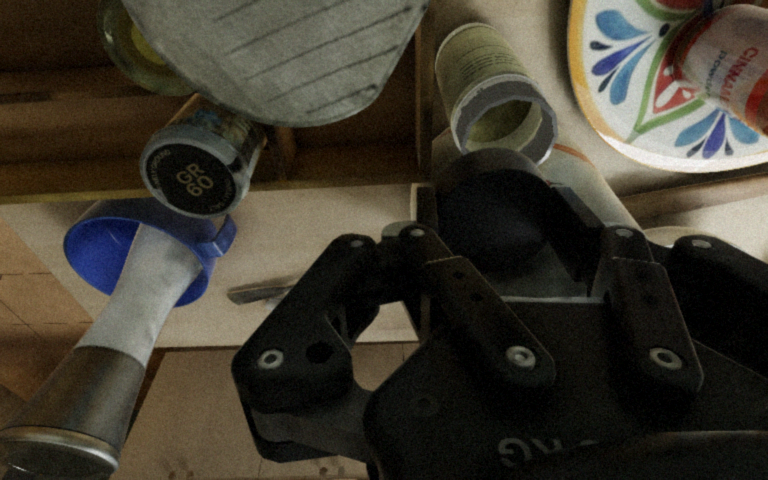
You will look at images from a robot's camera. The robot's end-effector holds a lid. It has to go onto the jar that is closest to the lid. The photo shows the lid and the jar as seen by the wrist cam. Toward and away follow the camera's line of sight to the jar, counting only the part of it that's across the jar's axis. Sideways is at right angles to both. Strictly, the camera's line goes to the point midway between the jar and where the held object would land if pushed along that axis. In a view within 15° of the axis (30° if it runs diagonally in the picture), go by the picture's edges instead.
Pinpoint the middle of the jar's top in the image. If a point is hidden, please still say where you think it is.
[509, 142]

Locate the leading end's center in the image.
[484, 201]

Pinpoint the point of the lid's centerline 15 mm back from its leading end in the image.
[492, 220]

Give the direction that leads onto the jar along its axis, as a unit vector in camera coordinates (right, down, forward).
[-0.01, -0.68, 0.74]

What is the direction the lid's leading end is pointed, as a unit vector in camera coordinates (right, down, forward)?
[0.01, -0.57, 0.82]

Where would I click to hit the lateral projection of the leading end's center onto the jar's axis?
[525, 174]

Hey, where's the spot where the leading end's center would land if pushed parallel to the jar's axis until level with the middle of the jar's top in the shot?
[473, 168]

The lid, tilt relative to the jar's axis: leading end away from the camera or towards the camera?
away

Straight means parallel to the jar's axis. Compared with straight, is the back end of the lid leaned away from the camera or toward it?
Toward the camera

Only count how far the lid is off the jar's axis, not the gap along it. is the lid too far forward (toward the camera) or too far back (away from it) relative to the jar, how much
too far back, 5.2 mm

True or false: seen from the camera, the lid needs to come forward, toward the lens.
True
